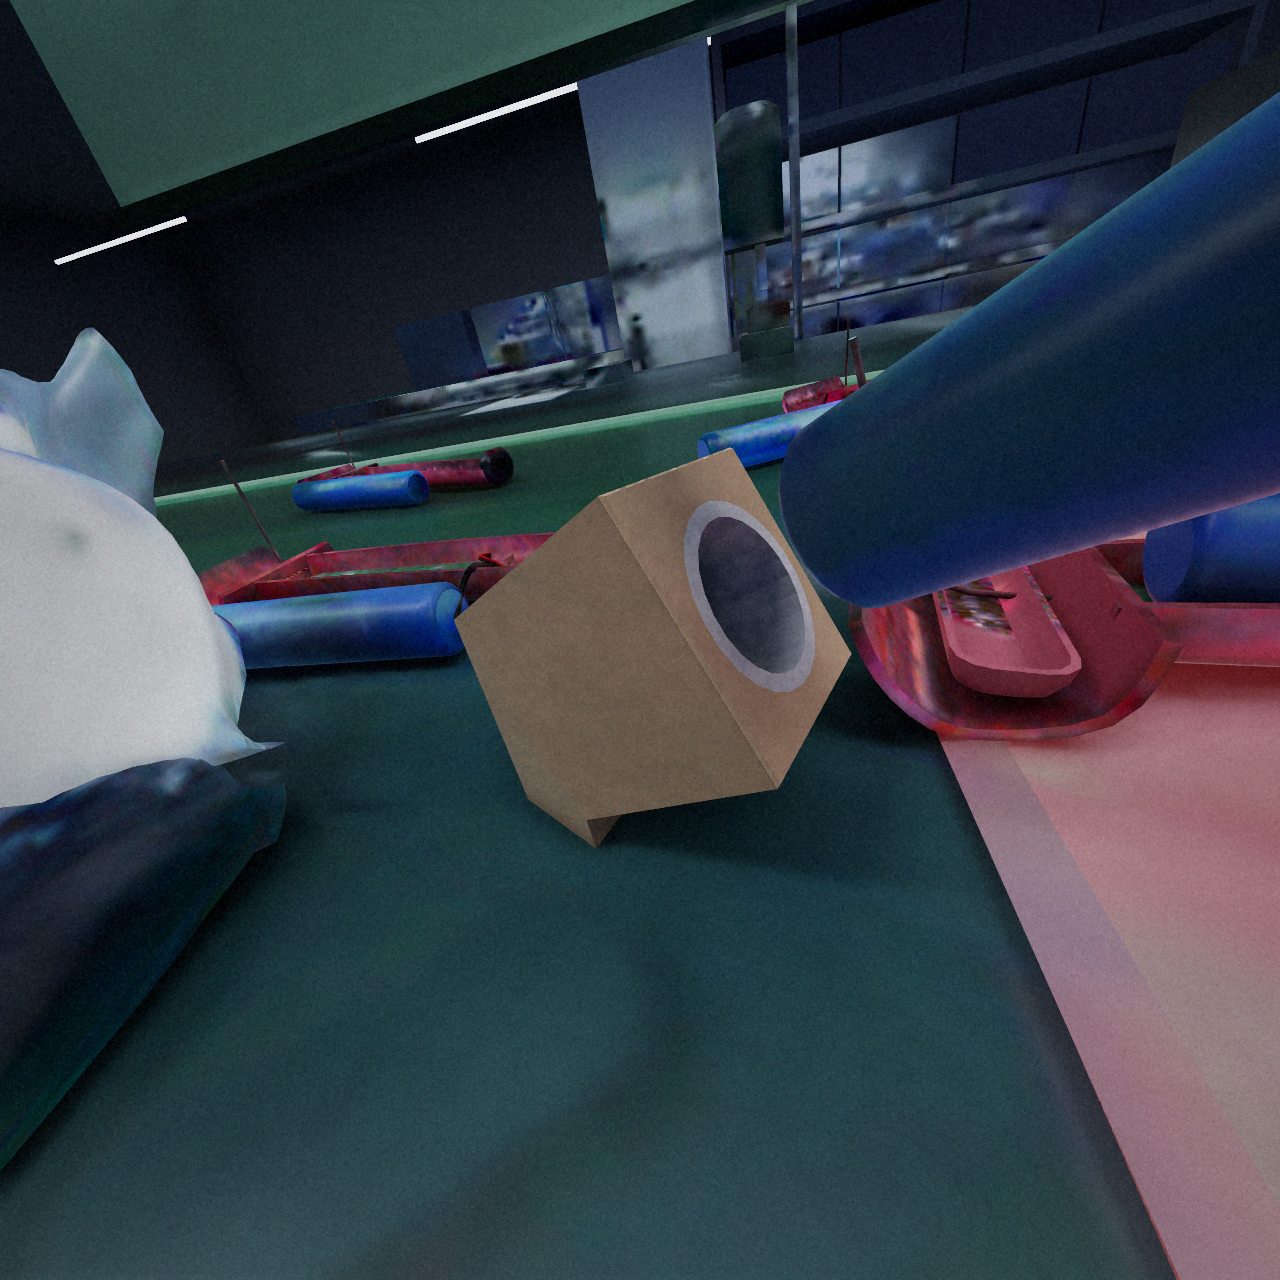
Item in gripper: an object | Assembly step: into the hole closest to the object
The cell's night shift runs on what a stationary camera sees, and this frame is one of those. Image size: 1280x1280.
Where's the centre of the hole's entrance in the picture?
[756, 592]

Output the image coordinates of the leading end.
[838, 520]

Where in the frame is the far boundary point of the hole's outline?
[789, 574]

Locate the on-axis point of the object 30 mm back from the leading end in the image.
[1144, 374]

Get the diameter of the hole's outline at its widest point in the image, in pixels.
170 px

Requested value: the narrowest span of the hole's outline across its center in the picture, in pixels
86 px

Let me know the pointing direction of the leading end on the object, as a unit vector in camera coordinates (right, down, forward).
[-0.51, 0.21, 0.83]

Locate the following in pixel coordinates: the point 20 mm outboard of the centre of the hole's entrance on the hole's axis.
[884, 530]

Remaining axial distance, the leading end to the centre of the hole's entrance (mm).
16 mm

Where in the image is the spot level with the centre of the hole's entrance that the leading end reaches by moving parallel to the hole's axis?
[741, 571]

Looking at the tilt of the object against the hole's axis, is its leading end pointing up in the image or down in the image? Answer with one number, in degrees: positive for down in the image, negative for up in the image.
-3

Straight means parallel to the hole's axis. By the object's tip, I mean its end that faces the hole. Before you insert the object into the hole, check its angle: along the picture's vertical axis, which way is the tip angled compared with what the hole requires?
Up

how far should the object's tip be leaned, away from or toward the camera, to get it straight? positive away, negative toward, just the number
-14°

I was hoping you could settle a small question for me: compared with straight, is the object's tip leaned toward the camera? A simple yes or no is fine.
No

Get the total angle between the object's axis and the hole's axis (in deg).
14°
